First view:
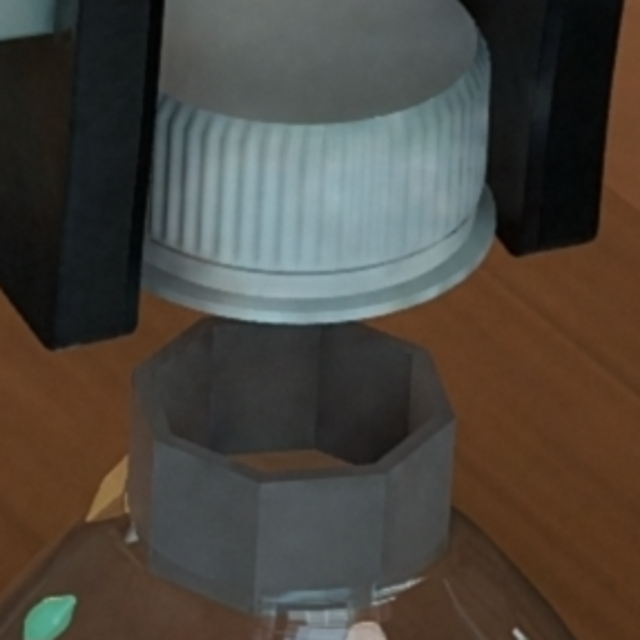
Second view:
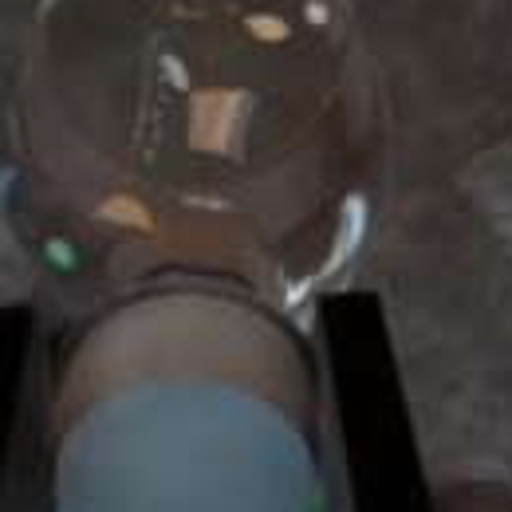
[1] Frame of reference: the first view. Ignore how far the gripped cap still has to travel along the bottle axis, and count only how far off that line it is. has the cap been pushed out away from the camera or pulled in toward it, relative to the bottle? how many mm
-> pushed out away from the camera, 3.1 mm
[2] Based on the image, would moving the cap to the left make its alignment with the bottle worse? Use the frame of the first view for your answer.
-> Yes
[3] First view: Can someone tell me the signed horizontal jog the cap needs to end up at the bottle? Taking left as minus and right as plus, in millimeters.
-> +1.0 mm
